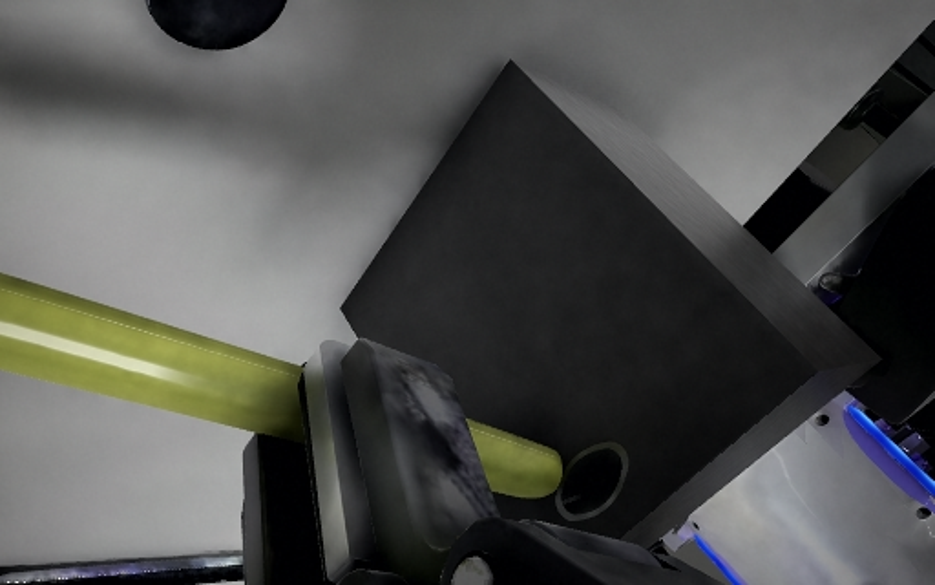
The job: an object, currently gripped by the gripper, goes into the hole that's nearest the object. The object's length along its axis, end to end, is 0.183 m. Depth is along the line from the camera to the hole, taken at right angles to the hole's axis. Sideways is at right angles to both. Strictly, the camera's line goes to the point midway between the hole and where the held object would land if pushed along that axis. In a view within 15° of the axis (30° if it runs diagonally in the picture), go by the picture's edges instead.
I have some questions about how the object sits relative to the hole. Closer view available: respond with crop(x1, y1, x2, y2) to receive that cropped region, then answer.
crop(450, 330, 700, 580)
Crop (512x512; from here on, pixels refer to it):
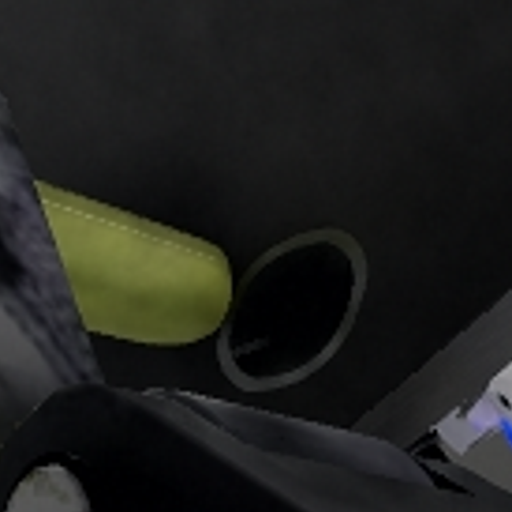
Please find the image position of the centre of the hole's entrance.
[289, 310]
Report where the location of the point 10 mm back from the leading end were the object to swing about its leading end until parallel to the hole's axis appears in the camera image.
[141, 320]
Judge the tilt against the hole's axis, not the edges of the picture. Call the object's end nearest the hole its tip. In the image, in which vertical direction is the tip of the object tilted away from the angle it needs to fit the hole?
Down
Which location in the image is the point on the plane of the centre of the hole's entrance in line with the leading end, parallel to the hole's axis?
[216, 297]
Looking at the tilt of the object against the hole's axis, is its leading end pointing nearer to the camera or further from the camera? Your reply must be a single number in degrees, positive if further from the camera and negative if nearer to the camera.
-5
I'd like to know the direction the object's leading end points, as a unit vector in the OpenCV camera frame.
[0.76, 0.34, 0.55]
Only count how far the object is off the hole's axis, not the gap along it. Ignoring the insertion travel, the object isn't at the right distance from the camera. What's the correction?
Bring it closer to the camera.
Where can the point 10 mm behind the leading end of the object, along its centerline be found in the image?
[128, 279]
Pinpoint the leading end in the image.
[204, 301]
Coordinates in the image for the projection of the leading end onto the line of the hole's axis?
[278, 314]
